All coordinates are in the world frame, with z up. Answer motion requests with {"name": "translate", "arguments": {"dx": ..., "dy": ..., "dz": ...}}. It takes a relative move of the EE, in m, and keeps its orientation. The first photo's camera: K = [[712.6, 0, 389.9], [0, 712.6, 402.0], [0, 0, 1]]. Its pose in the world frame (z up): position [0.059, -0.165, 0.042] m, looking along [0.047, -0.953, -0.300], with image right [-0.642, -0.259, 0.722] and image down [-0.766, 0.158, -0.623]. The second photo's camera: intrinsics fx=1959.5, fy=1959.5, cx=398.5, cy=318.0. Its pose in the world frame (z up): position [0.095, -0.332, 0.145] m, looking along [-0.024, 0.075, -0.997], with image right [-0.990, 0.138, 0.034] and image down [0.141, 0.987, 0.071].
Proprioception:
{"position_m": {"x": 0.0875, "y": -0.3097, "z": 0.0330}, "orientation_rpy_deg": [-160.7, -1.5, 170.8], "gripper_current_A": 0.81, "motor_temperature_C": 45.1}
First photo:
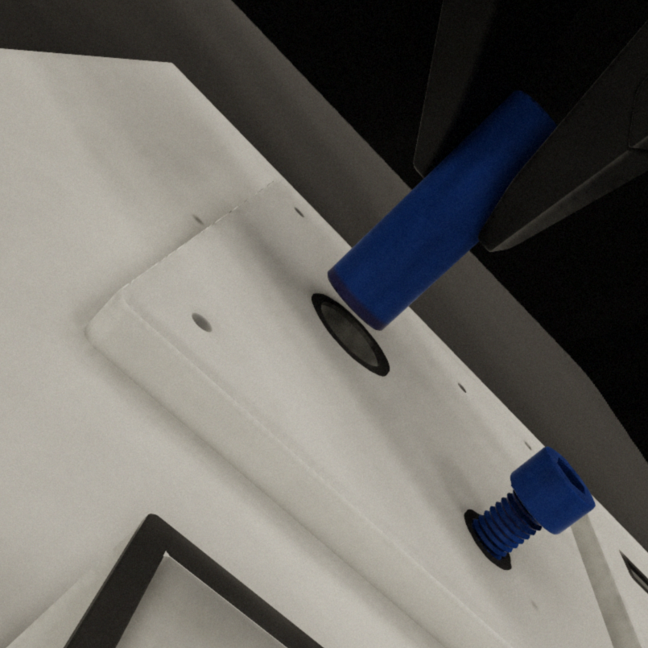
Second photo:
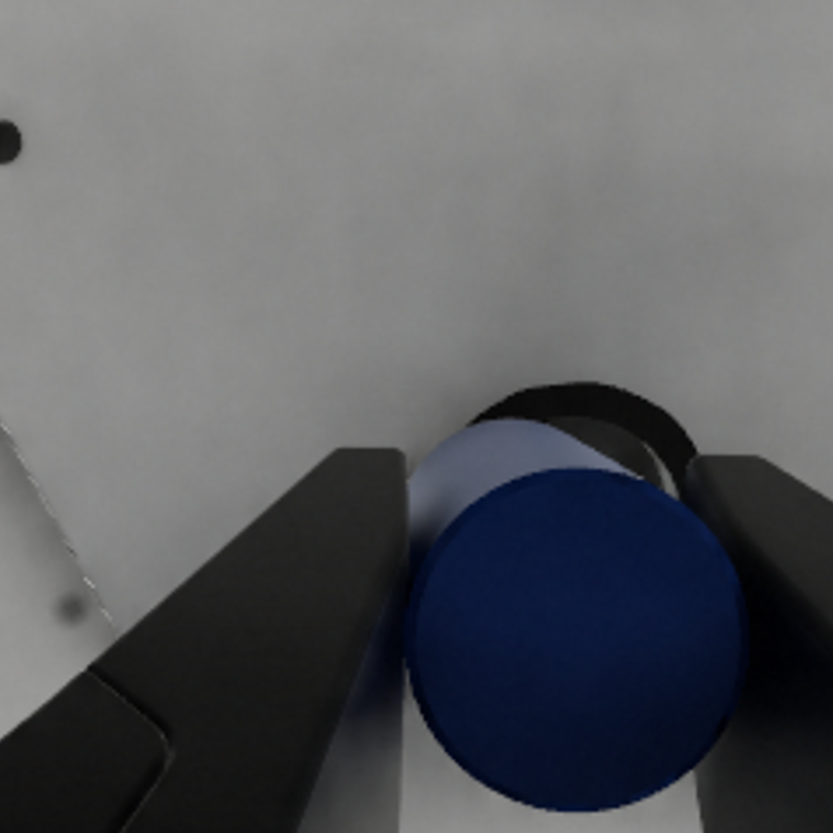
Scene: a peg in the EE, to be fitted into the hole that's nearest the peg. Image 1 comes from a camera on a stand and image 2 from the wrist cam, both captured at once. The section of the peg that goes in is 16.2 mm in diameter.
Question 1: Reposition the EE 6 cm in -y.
{"name": "translate", "arguments": {"dx": 0.0000, "dy": -0.0600, "dz": 0.0000}}
